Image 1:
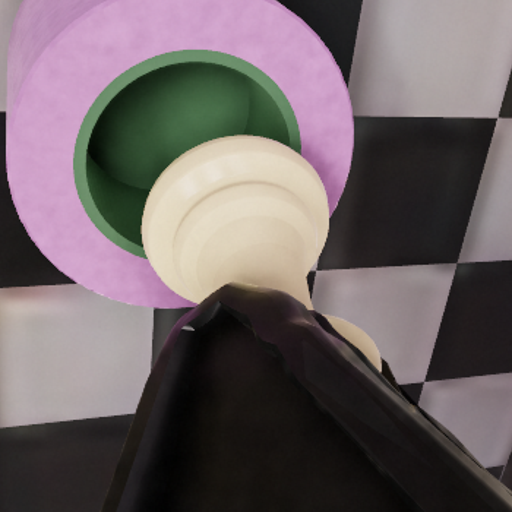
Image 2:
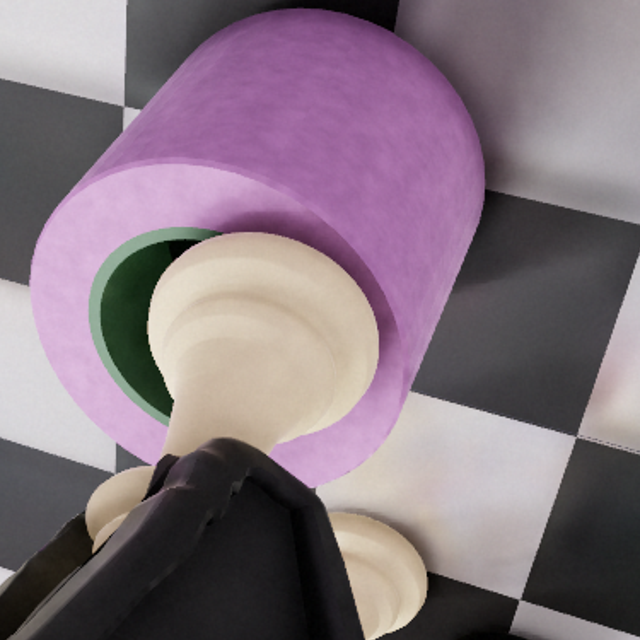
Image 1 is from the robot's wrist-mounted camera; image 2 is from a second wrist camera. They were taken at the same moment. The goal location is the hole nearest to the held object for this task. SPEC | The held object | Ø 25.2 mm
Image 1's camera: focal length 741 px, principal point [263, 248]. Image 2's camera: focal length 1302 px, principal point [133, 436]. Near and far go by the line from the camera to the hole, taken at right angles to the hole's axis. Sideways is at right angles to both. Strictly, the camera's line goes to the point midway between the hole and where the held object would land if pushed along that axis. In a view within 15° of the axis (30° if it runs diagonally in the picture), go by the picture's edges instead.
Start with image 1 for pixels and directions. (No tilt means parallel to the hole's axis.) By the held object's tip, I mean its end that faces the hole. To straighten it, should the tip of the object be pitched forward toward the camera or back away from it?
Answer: The tip should be pitched back away from the camera.

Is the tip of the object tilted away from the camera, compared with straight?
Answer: No

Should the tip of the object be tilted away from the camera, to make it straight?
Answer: Yes

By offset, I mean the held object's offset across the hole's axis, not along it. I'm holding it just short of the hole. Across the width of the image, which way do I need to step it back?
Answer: To the left.

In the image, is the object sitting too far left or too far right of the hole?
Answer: Right

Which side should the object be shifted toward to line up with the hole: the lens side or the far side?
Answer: the lens side

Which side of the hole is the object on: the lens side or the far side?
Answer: the far side

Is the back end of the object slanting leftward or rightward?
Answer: It slants leftward.
